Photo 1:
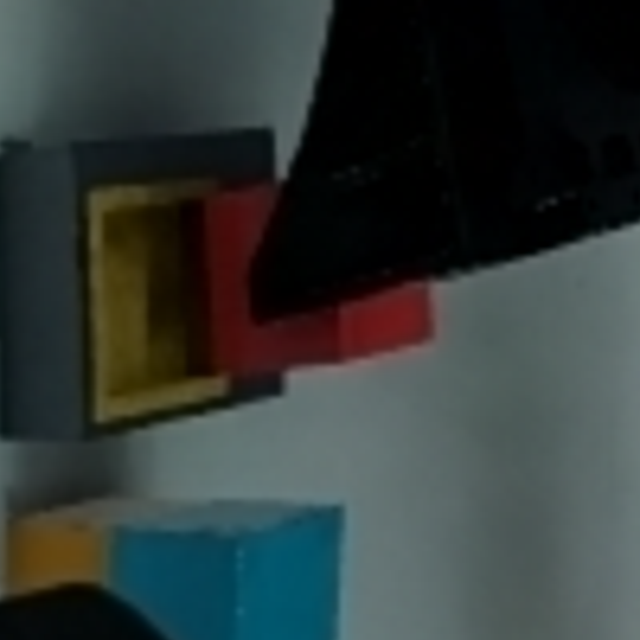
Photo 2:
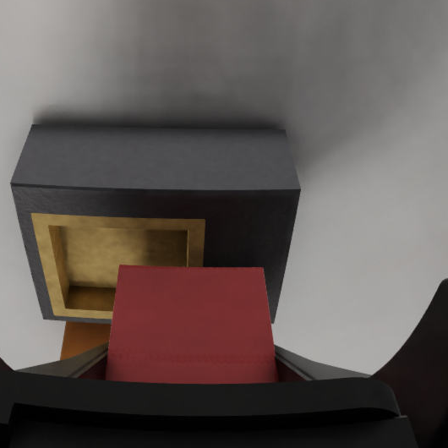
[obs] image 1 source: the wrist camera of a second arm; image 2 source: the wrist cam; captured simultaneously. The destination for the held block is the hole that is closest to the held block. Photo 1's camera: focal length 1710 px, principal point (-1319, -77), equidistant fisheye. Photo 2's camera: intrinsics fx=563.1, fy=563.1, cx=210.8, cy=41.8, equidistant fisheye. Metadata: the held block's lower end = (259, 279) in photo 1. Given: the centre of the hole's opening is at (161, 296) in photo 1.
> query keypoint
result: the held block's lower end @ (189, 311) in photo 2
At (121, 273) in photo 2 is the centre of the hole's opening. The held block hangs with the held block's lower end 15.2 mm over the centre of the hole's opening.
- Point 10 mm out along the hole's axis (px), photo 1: (191, 293)
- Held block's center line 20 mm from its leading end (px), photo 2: (190, 365)
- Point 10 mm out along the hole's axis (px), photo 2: (119, 298)
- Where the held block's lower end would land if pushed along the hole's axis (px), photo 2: (188, 273)
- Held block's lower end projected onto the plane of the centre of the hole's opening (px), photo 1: (214, 283)

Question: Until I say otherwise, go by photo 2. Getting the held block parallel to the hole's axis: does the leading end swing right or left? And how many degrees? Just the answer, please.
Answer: Left, 1°

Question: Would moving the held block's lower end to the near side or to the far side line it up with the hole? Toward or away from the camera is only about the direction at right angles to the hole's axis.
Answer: Far side

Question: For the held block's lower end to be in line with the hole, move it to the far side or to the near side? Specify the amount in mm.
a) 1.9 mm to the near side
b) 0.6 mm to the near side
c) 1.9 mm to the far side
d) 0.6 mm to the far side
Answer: c

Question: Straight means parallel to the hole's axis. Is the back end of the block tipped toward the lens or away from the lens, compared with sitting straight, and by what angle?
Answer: Toward the lens, 3°

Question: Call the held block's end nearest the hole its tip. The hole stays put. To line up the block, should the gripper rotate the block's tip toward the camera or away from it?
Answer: Rotate the tip 3° toward the camera.
